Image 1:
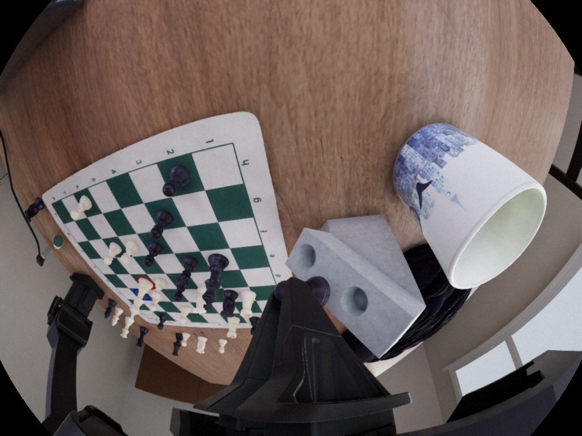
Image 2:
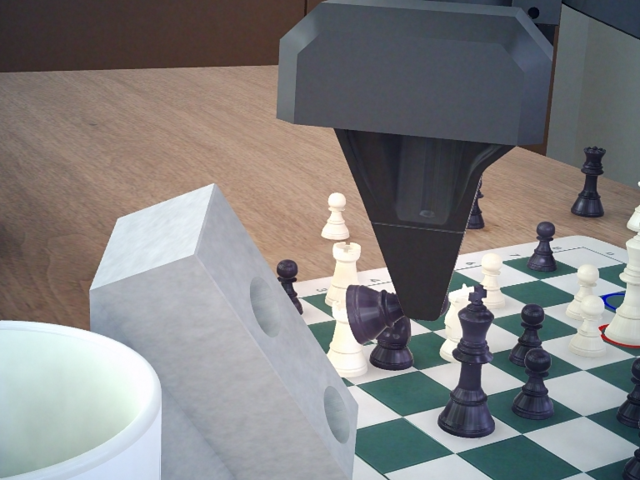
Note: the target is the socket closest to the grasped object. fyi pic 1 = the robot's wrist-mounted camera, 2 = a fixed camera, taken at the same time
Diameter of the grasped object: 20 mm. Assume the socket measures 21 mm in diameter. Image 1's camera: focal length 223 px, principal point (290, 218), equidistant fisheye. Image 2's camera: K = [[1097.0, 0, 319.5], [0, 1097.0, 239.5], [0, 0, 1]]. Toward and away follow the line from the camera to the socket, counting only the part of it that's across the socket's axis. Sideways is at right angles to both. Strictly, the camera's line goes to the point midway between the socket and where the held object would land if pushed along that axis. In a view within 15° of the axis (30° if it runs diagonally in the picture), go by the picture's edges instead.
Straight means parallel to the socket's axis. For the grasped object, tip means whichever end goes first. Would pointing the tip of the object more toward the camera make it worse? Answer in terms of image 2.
Yes

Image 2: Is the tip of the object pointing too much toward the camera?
Yes

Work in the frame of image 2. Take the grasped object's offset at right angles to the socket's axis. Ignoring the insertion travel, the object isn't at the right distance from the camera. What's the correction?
Bring it closer to the camera.

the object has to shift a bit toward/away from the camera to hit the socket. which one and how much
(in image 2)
toward, 8.0 mm

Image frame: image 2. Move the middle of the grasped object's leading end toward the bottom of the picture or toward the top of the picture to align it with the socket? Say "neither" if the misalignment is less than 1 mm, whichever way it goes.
Up

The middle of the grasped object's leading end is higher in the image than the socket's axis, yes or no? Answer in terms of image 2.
No

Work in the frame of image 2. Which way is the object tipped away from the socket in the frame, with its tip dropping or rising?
rising

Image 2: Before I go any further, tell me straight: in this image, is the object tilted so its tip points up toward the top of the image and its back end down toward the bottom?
Yes
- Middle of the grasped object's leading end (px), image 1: (317, 292)
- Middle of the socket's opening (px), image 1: (353, 301)
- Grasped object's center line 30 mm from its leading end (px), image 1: (279, 291)
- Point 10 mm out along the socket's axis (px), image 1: (346, 303)
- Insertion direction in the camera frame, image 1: [0.70, 0.17, 0.69]
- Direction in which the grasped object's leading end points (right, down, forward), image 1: [0.74, 0.24, 0.63]
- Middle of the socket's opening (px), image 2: (265, 306)
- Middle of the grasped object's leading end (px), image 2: (355, 314)
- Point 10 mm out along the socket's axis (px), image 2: (292, 298)
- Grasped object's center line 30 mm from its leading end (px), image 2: (444, 297)
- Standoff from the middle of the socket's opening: 26.5 mm
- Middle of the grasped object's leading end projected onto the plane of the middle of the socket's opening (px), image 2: (284, 336)
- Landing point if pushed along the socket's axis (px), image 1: (340, 288)

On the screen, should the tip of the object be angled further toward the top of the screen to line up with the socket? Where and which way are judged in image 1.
Yes

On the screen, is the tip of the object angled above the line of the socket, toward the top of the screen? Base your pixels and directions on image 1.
No
